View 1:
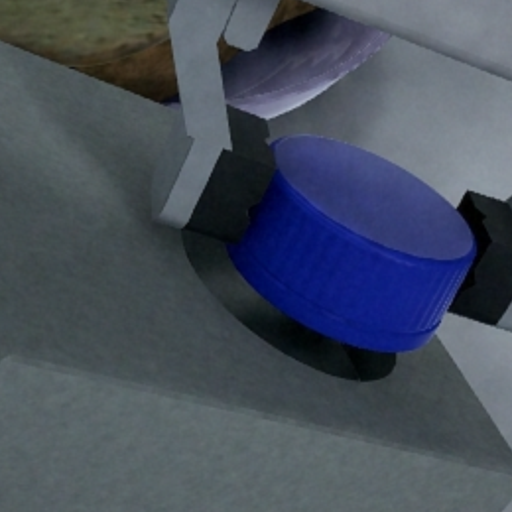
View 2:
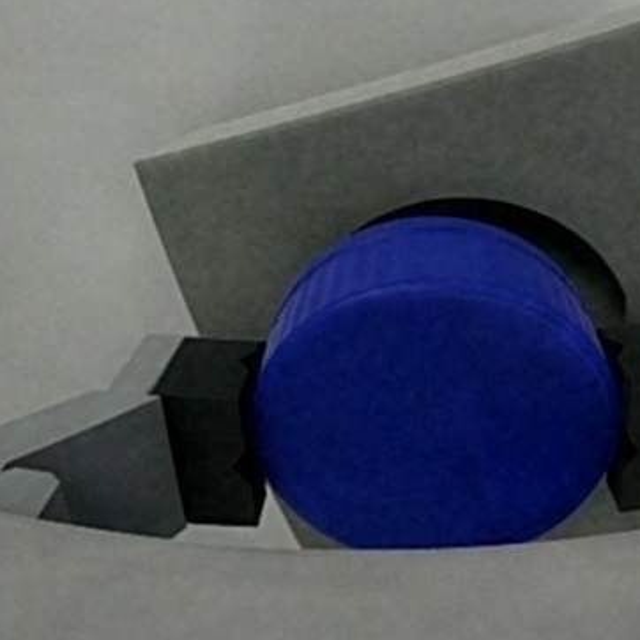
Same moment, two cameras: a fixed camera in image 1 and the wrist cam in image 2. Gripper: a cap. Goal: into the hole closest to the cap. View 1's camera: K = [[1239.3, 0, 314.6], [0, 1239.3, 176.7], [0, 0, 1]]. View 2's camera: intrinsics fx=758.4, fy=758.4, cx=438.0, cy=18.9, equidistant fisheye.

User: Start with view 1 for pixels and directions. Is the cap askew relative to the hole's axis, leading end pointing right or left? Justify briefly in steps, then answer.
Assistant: Leading end at [330, 278]
10 mm back along its center line: [355, 232]
If it were straight, that would be at [362, 235]
The difference has a component of 7.6 px left
At about 5.83 px/mm, that's 7.6 / 5.83 = 1.3 mm
Its tail end leans asin(1.3 / 10) = 7° that way, so its leading end points right
Answer: Right
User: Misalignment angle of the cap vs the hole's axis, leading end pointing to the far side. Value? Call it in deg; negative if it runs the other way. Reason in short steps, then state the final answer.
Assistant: Leading end at [330, 278]
10 mm back along its center line: [355, 232]
If it were straight, that would be at [362, 235]
The difference has a component of 1.3 px to the near side
At about 1.97 px/mm, that's 1.3 / 1.97 = 0.7 mm
Its tail end leans asin(0.7 / 10) = 4° that way, so its leading end points to the far side
Answer: 4
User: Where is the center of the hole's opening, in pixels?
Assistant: [291, 290]
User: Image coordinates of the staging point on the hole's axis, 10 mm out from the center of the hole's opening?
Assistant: [323, 248]
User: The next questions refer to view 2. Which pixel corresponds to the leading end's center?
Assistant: [431, 362]
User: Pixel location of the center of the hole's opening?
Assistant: [466, 352]
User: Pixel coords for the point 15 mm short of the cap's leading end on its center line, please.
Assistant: [434, 429]
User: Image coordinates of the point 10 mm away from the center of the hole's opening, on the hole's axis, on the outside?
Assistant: [459, 392]
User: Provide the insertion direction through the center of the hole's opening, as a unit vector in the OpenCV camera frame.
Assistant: [0.12, -0.08, 0.99]
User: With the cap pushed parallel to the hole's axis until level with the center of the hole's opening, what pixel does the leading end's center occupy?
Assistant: [437, 339]
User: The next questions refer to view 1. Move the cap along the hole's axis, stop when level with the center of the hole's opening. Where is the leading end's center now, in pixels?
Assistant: [311, 305]
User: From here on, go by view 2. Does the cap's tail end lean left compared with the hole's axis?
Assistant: No
